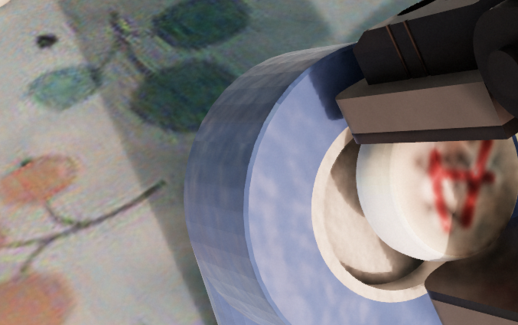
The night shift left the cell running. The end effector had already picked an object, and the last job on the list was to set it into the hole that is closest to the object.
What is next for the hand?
Swing the object's tail end 4° down in the image and 5° towards the camera, pivoting on its leading end. Move the object 4.7 mm down in the image and 0.8 mm towards the camera. Then guide it straight in.
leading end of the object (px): (418, 176)
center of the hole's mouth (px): (399, 205)
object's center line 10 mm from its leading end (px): (461, 175)
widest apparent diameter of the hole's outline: 171 px
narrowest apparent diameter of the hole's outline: 145 px
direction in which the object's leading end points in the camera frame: [-0.60, -0.04, 0.80]
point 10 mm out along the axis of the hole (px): (435, 210)
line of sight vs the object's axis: 38°
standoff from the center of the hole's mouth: 3.2 mm
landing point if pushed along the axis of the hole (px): (407, 175)
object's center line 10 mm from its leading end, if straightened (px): (456, 180)
